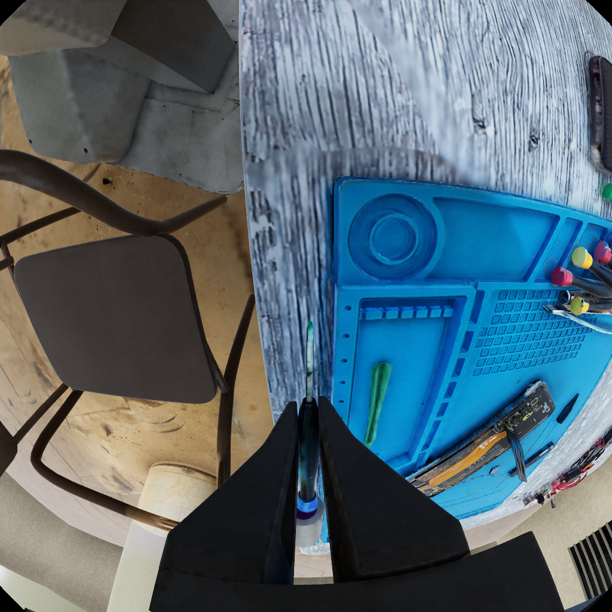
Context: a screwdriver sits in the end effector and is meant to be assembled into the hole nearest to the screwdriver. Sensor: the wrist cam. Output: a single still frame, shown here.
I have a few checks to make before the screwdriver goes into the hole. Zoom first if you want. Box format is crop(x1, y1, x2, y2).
crop(250, 450, 350, 550)
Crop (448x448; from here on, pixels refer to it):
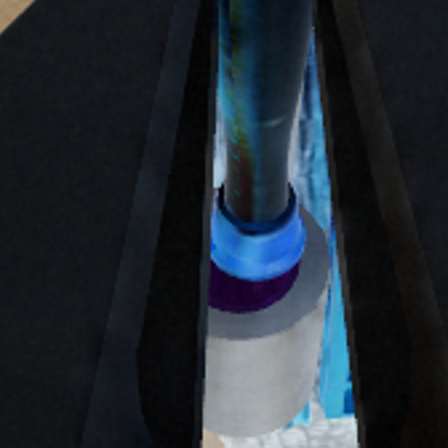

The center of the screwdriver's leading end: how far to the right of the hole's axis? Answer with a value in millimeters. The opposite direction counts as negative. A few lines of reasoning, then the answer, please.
Leading end at (255,241), hole at (239,260)
Gap along the axis ≈ 7.6 mm
Pushed straight in, it lands at (255,261)
Its miss has a component of 15.8 px to the right
Scale that way ≈ 7.5 px/mm
Offset = 15.8 / 7.5 = 2.1 mm
=> +2.1

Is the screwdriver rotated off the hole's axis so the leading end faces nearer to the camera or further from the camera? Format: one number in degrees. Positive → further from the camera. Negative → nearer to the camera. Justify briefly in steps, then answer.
If it were straight, the screwdriver would be seen about 22° from end-on
It's seen about 27° from end-on
Its tail end leans 27 - 22 = 5° further from the camera, so its leading end points nearer to the camera
=> -5

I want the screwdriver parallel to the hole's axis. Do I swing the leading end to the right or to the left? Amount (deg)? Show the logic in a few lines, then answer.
Leading end at (255,241)
30 mm back along its center line: (258,125)
If it were straight, that would be at (256,144)
The difference has a component of 2.2 px to the right
At about 8.98 px/mm, that's 2.2 / 8.98 = 0.2 mm
Its tail end leans asin(0.2 / 30) = 0° that way
=> 0°

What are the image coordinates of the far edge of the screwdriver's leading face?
(254,201)

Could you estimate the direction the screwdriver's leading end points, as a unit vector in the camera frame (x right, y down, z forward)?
[-0.01, 0.92, 0.39]

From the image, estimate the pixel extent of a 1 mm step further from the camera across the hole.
6.5
